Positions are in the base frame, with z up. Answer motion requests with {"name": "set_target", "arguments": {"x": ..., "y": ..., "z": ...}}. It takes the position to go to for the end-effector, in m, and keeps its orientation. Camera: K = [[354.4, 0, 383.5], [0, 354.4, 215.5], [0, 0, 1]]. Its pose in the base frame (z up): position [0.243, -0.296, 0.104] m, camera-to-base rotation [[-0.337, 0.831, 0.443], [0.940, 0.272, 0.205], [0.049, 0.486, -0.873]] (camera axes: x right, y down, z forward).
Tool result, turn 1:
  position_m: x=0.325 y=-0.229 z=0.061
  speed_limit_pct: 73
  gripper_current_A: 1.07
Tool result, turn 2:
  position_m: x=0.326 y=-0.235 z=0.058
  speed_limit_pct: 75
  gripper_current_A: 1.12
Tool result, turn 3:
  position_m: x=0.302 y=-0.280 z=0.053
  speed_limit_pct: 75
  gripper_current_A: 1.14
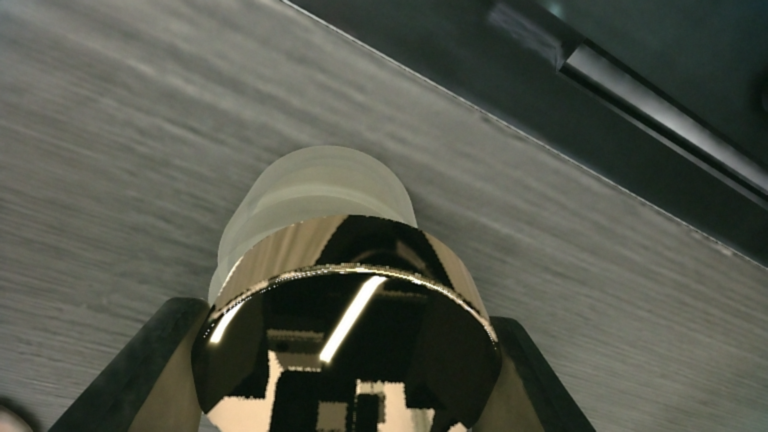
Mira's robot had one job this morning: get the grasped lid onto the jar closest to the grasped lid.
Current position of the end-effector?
x=0.302 y=-0.280 z=0.053
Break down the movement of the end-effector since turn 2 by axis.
x=-0.024 y=-0.045 z=-0.005
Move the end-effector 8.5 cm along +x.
{"name": "set_target", "arguments": {"x": 0.387, "y": -0.280, "z": 0.053}}
